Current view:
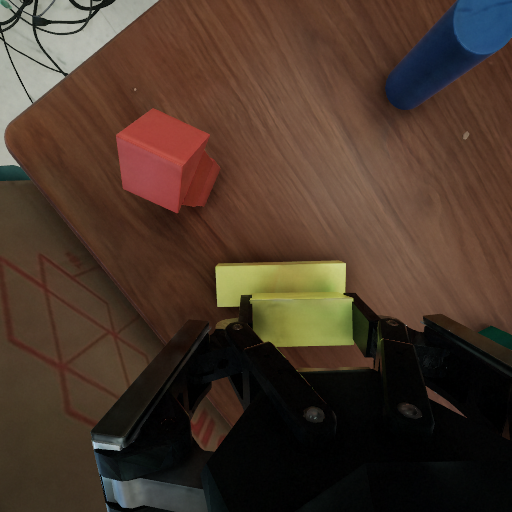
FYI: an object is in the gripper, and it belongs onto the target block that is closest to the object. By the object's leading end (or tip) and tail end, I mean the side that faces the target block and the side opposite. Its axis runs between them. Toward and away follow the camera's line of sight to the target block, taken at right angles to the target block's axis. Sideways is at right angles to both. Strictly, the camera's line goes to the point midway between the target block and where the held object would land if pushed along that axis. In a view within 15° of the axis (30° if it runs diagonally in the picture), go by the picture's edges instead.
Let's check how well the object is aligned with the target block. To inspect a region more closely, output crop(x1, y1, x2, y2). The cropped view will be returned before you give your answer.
crop(110, 160, 420, 470)
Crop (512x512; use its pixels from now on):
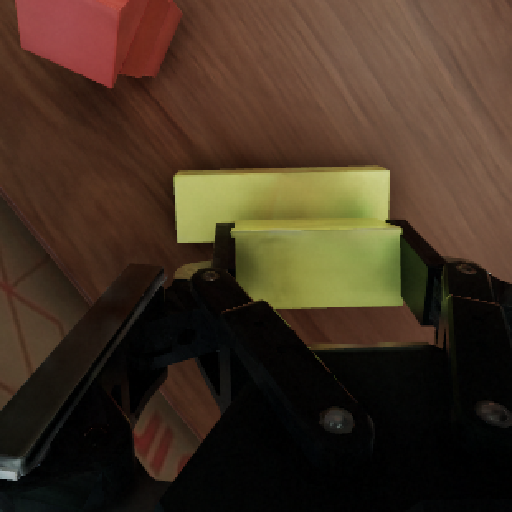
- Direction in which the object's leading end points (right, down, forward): [-0.02, -0.01, 1.00]
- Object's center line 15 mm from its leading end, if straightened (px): (310, 265)
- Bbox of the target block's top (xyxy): [173, 169, 390, 244]
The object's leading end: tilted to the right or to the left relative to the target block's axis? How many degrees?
Left, 3°
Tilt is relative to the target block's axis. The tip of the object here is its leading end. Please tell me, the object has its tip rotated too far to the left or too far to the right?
Too far to the left.
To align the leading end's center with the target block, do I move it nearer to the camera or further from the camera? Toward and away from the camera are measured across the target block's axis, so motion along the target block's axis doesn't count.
Nearer
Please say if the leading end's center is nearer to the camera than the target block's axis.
No
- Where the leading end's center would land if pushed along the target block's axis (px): (302, 248)
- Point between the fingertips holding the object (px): (307, 238)
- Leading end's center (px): (304, 251)
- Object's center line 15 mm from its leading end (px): (310, 260)
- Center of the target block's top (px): (282, 207)
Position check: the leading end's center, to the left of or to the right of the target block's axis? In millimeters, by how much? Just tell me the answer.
Right, 1.1 mm
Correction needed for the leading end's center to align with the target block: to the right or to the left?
Left
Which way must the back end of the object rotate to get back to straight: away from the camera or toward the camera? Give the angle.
Away from the camera, 7°
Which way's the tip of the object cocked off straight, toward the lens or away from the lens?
Away
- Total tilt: 8°
